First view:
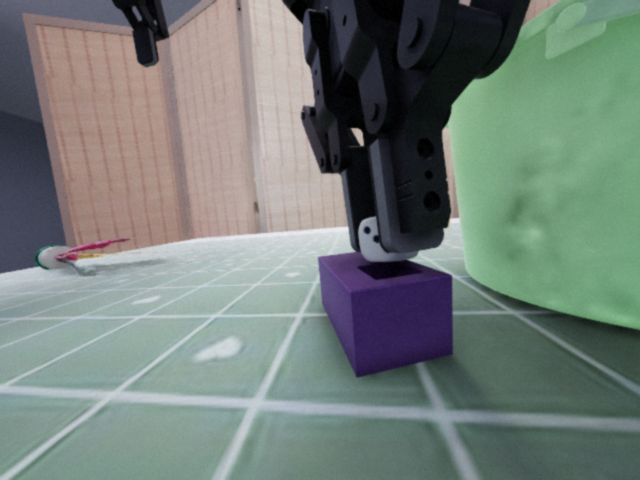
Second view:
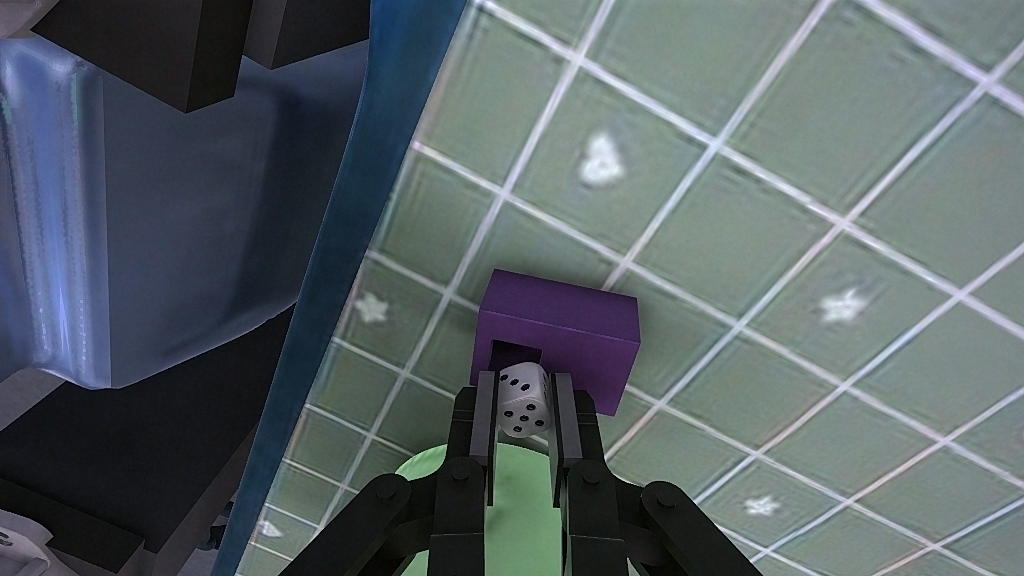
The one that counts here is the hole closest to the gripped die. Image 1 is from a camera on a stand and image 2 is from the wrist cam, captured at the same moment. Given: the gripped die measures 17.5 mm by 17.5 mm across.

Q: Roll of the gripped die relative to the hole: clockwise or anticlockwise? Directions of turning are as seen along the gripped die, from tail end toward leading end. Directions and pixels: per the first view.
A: anticlockwise
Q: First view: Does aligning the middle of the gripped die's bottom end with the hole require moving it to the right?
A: no
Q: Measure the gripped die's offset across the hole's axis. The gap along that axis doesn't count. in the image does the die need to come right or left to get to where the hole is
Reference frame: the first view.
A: left
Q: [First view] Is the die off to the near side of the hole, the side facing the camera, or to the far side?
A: far
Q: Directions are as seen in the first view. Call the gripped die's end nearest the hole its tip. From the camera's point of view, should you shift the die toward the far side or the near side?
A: The near side
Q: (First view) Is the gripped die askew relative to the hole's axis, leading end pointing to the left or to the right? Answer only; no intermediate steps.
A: right
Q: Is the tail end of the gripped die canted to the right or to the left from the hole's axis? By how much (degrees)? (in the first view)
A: 4 deg left
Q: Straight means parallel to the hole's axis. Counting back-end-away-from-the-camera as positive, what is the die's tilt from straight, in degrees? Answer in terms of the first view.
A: 7 degrees
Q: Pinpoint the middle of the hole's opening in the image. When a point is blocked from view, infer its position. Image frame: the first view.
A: [387, 269]
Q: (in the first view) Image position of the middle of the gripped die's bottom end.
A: [391, 259]
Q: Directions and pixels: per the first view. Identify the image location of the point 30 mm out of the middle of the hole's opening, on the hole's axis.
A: [383, 188]
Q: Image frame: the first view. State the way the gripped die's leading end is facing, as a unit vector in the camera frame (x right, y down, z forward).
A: [0.12, 0.99, -0.01]
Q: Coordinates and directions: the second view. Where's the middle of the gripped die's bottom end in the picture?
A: [523, 381]
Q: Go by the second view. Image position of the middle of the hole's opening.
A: [513, 364]
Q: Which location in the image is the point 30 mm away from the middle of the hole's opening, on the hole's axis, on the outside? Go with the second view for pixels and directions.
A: [498, 428]
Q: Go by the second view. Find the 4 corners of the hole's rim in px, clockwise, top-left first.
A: [491, 338], [543, 349], [534, 388], [485, 377]
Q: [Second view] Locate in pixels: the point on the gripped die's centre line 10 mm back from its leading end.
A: [523, 402]
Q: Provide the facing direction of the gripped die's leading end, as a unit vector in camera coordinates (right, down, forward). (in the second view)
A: [0.01, -0.54, 0.84]
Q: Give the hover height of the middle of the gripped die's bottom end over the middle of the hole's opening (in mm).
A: 2
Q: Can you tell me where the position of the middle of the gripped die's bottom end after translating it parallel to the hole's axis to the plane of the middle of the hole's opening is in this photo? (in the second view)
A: [524, 376]
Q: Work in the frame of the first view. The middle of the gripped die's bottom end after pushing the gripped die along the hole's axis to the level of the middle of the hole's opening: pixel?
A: [391, 264]
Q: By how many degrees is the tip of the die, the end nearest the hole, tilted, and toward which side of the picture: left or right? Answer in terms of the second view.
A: 8° to the left
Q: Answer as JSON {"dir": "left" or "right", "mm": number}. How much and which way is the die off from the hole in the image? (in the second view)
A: {"dir": "right", "mm": 5}
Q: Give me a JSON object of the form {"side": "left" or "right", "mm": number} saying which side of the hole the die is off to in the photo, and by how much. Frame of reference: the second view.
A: {"side": "right", "mm": 5}
